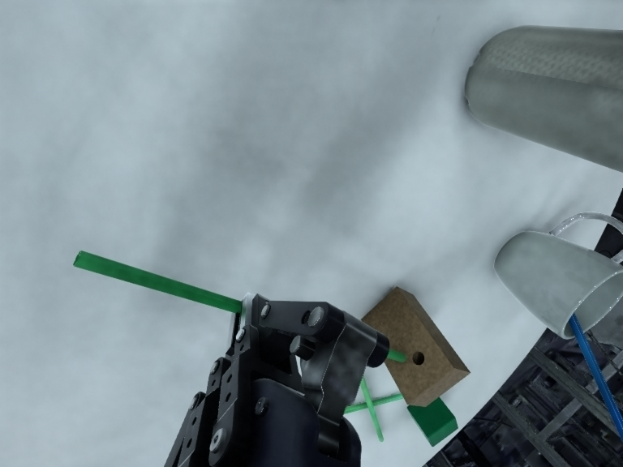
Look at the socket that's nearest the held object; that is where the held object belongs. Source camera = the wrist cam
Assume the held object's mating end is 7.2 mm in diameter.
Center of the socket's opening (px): [418, 358]
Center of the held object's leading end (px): [402, 357]
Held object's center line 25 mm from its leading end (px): [385, 352]
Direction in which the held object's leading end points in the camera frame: [0.70, 0.38, 0.60]
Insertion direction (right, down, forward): [0.70, 0.37, 0.62]
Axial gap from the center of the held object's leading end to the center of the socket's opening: 9.9 mm
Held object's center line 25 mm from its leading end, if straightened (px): [385, 353]

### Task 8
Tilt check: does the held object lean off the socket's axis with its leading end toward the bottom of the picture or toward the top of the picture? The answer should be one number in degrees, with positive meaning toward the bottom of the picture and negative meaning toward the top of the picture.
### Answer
1

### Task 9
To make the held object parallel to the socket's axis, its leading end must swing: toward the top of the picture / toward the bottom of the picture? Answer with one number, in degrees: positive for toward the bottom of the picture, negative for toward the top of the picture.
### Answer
-1

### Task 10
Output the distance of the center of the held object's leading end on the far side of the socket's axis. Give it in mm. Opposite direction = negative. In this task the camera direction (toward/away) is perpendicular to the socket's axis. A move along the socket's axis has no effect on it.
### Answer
9.3

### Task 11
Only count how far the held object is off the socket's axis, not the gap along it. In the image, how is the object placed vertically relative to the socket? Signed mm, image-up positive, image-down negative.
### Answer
-3.2 mm

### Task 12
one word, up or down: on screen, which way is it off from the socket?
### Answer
down

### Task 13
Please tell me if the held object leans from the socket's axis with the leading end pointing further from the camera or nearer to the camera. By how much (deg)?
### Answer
1° nearer
